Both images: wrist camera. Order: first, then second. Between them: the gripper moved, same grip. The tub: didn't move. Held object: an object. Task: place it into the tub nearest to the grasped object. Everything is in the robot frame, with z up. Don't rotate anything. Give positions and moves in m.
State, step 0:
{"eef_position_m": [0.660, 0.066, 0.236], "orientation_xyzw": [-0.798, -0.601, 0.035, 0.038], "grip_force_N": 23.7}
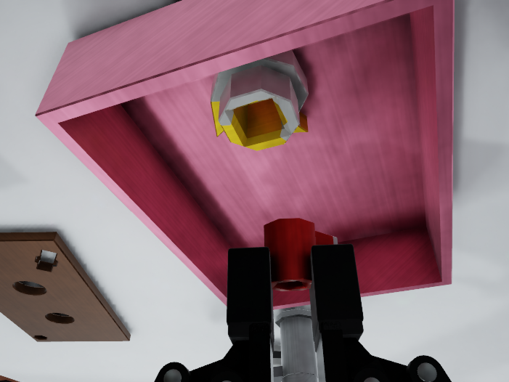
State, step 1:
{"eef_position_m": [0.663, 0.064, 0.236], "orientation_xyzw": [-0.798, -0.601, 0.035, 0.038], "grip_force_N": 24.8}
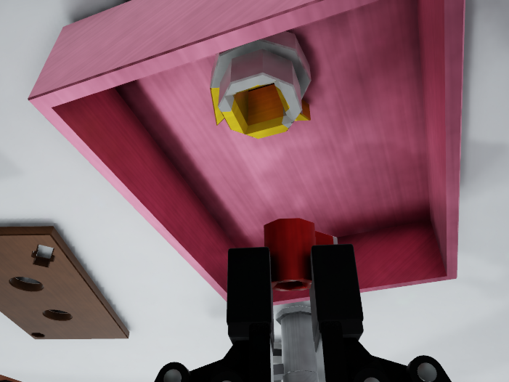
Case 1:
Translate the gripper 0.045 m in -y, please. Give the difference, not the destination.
[0.000, -0.045, 0.000]
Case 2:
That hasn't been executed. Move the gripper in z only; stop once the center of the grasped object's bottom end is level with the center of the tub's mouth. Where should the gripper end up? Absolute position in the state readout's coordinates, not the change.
[0.663, 0.064, 0.234]
